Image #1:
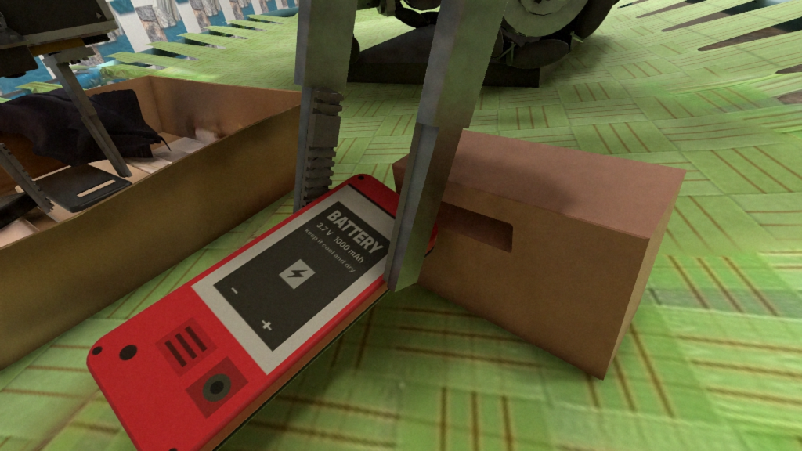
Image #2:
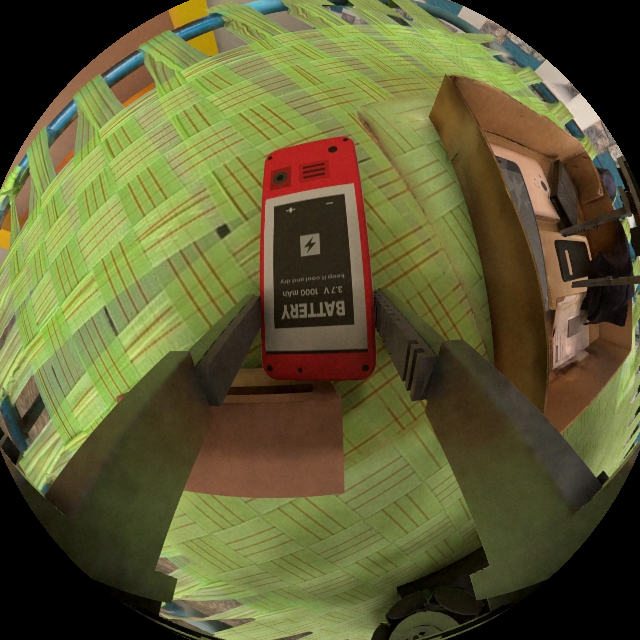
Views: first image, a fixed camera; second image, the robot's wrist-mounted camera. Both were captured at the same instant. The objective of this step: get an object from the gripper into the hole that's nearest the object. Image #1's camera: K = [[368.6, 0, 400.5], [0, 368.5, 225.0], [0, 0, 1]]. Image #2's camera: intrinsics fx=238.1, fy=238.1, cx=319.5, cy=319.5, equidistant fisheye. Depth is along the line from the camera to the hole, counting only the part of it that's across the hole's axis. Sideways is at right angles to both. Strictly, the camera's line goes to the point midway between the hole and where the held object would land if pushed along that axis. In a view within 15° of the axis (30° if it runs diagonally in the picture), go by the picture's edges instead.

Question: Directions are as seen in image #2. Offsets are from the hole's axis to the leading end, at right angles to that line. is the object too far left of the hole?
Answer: no

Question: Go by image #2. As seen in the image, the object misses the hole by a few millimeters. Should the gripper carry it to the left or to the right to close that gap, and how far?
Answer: To the left, 26.2 mm

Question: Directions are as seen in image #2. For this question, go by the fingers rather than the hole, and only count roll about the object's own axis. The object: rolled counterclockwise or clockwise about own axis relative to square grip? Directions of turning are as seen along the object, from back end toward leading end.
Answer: clockwise

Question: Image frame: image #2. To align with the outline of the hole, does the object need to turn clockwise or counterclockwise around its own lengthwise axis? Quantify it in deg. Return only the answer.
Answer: 19° counterclockwise

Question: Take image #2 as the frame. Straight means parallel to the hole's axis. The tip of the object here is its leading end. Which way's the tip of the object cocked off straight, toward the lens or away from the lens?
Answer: Toward

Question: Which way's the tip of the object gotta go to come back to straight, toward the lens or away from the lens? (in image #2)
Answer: Away
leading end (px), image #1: (400, 205)
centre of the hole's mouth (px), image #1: (457, 219)
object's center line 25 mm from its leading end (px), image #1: (358, 237)
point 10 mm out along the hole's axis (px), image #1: (441, 233)
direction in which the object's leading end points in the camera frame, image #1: [0.66, -0.54, 0.52]
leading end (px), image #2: (319, 378)
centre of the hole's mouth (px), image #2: (256, 390)
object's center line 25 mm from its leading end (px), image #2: (316, 316)
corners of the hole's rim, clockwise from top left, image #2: (198, 394), (209, 386), (312, 383), (313, 391)
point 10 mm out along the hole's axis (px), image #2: (253, 366)
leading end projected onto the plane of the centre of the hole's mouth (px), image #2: (320, 387)
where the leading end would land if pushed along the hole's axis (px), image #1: (406, 201)

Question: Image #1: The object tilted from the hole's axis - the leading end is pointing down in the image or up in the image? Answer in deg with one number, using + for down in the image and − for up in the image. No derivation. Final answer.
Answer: -1

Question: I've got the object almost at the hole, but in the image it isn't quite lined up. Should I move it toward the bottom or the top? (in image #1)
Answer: bottom
